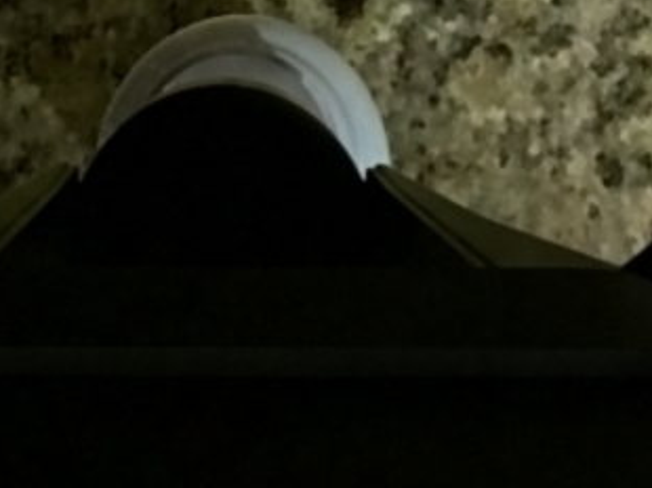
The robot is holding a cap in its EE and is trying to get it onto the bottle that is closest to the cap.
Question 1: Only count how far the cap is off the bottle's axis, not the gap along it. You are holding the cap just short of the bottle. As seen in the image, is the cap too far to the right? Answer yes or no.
No
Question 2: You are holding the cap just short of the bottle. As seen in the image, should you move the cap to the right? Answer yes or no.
Yes
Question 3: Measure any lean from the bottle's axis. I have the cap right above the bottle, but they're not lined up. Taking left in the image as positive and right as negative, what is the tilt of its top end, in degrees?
-3°
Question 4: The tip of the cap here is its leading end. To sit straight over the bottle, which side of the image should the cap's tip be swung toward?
Right
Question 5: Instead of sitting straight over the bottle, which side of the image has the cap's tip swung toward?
Left
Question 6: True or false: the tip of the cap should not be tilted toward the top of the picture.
True
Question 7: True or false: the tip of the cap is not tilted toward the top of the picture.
False
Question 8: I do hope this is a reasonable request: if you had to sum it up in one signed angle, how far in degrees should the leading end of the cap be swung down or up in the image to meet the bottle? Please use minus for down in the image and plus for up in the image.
-13°
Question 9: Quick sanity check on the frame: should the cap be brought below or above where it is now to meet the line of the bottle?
Above
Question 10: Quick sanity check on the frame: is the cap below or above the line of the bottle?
Below
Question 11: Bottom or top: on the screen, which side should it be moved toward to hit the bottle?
top
